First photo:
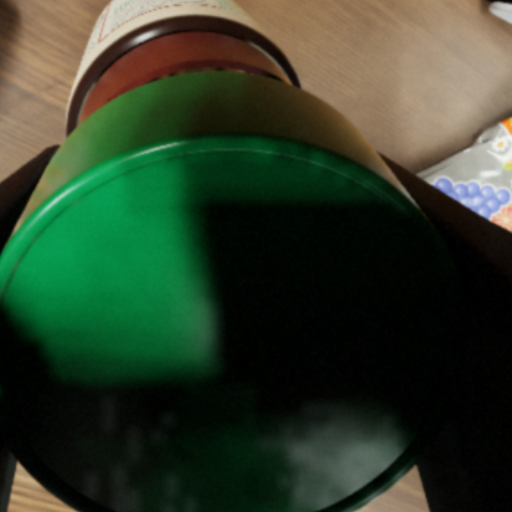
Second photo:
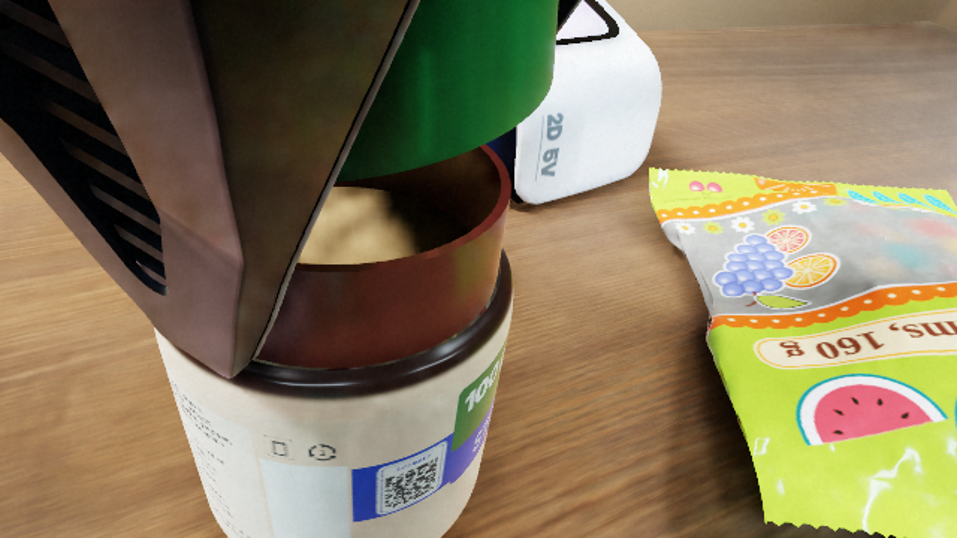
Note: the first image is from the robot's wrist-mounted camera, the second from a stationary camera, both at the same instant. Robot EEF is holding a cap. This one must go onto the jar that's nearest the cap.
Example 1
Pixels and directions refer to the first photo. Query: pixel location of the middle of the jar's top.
[202, 183]

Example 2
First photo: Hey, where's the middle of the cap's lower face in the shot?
[214, 246]

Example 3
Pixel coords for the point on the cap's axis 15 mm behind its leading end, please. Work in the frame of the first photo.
[221, 325]

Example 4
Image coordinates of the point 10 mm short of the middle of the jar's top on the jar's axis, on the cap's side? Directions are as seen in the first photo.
[210, 216]

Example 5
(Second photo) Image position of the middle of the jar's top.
[339, 167]

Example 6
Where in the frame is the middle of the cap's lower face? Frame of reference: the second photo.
[332, 64]

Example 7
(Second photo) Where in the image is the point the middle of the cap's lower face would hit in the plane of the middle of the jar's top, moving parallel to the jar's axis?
[336, 167]

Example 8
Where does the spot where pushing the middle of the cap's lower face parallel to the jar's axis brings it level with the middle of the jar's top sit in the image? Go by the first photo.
[200, 182]

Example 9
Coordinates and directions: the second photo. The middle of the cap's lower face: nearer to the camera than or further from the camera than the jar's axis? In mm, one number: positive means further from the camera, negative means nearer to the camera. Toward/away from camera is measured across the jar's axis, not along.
0

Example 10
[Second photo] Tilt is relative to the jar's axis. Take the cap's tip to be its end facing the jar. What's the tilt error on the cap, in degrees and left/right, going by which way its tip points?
7° right

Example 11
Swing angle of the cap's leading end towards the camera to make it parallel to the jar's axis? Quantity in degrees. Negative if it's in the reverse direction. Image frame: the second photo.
3

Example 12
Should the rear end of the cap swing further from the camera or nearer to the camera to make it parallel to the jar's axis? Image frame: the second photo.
Further

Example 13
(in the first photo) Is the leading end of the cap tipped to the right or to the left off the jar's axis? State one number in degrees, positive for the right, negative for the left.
6

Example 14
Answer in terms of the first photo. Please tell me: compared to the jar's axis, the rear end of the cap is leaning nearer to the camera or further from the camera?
Nearer

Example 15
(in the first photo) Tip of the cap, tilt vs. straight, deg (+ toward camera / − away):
-5°
